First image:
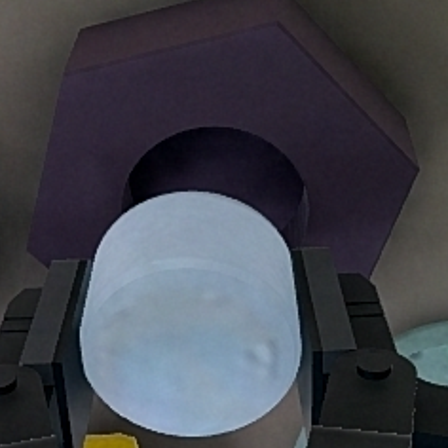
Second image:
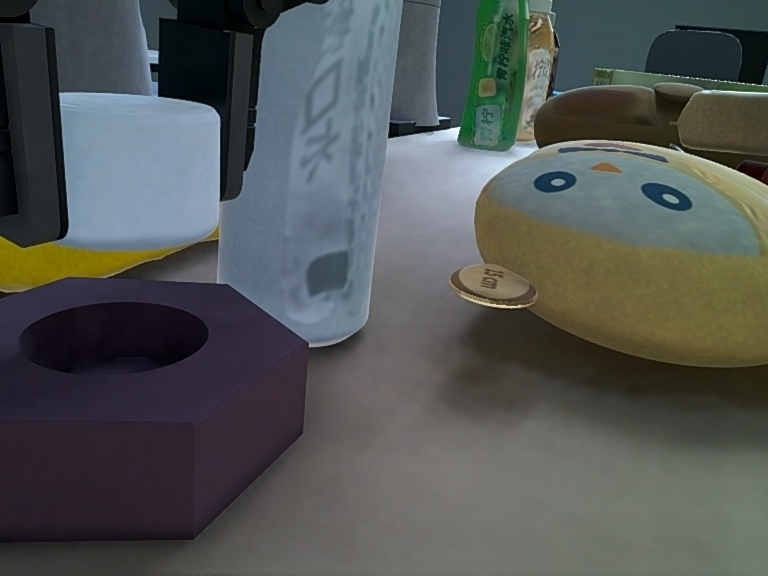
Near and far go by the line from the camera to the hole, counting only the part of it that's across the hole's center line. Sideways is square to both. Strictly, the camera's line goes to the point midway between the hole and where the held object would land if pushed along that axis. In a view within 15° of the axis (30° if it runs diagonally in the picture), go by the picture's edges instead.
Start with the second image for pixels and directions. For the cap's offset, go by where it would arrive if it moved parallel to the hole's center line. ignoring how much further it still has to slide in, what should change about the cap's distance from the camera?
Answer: make it closer
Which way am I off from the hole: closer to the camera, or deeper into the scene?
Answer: Deeper into the scene.
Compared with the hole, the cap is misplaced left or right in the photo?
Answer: Right
